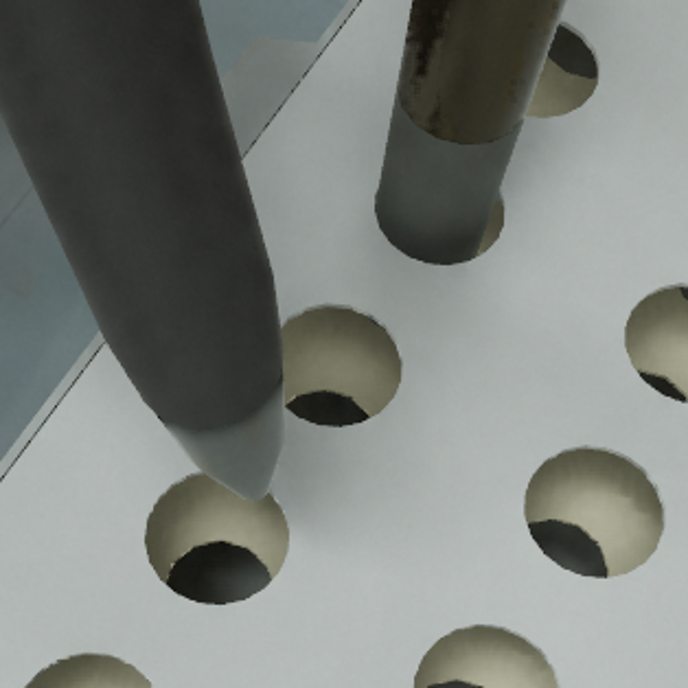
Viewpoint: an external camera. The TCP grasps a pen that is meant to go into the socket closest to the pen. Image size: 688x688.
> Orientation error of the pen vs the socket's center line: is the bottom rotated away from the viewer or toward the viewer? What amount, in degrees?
9° toward
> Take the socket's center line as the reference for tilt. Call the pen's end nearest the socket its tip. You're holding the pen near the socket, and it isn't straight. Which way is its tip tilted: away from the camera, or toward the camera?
toward
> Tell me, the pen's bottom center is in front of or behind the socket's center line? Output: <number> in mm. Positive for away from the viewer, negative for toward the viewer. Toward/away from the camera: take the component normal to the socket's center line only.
-0.6
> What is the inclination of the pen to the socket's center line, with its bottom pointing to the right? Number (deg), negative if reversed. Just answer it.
12
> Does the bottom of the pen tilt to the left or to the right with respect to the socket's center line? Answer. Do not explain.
Right
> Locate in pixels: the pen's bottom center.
(254, 487)
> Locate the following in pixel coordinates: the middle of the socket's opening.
(217, 536)
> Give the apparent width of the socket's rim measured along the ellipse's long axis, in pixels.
145
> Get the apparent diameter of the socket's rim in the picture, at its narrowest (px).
135
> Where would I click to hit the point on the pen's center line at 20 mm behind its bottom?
(192, 316)
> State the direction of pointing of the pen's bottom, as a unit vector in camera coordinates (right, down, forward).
[0.17, 0.44, 0.88]
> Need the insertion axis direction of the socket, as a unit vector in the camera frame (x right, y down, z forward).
[-0.03, 0.31, 0.95]
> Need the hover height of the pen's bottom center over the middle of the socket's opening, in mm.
11.7
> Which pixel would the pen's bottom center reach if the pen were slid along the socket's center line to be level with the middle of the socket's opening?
(252, 542)
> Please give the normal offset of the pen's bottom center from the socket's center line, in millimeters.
2.9
